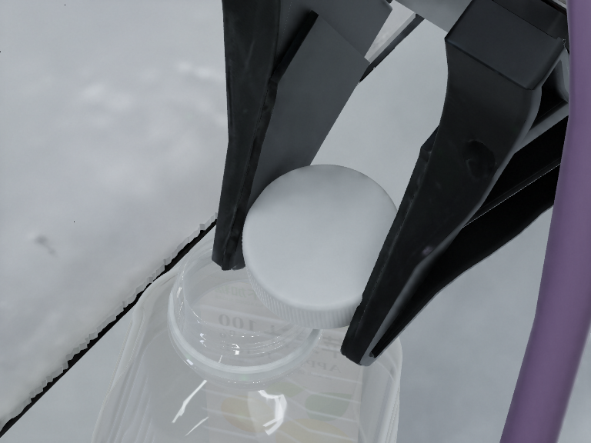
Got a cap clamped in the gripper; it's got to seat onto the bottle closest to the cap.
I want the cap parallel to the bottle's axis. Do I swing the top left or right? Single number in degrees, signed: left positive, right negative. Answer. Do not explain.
-4.7

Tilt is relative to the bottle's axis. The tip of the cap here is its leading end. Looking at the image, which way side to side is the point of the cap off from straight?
Right

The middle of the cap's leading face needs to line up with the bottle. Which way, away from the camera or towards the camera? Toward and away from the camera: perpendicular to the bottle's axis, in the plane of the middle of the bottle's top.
Away

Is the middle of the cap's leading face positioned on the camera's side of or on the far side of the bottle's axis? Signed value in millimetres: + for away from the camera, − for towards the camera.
-7

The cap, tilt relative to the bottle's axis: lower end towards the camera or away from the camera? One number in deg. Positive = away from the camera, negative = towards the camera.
11.9

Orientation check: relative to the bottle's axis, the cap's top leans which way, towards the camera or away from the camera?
Towards

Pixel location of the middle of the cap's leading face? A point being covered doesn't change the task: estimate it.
(325, 255)

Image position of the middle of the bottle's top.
(245, 280)

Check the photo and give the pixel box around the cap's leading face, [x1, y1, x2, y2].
[245, 183, 405, 329]

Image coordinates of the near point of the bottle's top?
(244, 338)

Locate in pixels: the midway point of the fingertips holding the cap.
(282, 308)

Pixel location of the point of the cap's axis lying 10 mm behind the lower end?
(322, 238)

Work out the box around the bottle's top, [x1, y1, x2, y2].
[177, 225, 312, 337]

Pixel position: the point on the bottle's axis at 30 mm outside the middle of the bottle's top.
(242, 210)

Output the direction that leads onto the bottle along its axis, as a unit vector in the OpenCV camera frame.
[0.00, 0.59, 0.81]

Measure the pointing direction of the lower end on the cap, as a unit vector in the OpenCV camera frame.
[0.08, 0.41, 0.91]

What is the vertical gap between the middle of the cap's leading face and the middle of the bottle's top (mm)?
21 mm

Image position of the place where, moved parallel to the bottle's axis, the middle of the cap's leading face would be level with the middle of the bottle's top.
(323, 303)

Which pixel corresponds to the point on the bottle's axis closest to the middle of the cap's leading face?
(243, 231)
